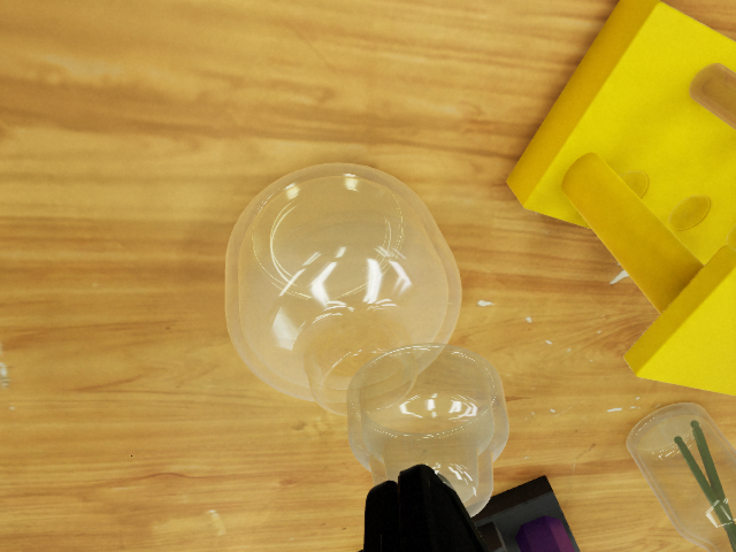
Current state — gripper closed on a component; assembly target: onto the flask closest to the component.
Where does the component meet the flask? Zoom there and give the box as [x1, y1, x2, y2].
[260, 250, 550, 540]
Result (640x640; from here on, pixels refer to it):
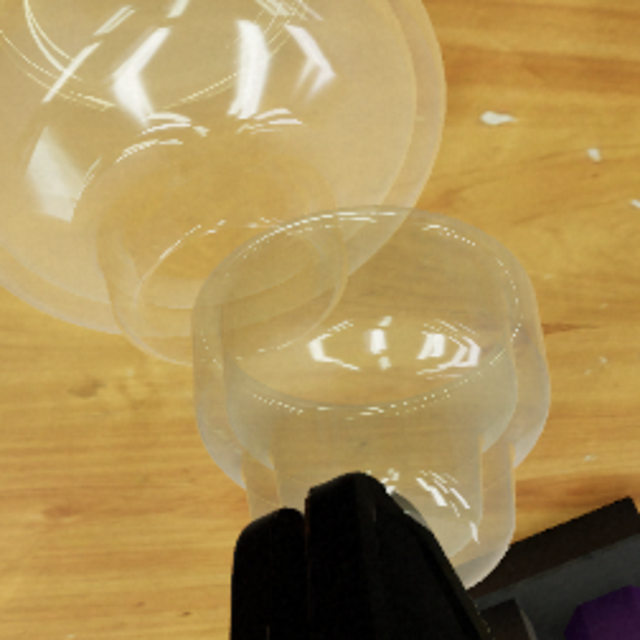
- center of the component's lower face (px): x=362, y=316
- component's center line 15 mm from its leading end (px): x=373, y=429
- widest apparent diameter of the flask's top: 233 px
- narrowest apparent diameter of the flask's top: 149 px
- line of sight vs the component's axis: 52°
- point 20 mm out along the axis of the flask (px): x=268, y=428
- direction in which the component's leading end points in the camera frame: [-0.01, -0.66, 0.75]
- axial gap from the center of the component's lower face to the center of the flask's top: 15 mm
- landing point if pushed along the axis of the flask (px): x=329, y=219

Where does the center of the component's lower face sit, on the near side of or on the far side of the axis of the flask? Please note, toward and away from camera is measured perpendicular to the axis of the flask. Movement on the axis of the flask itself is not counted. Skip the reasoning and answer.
near side

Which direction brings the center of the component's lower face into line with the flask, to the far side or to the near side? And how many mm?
9 mm to the far side

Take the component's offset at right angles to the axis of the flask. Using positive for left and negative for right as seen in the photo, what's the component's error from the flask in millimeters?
-14 mm

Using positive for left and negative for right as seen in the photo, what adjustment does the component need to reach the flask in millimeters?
+14 mm
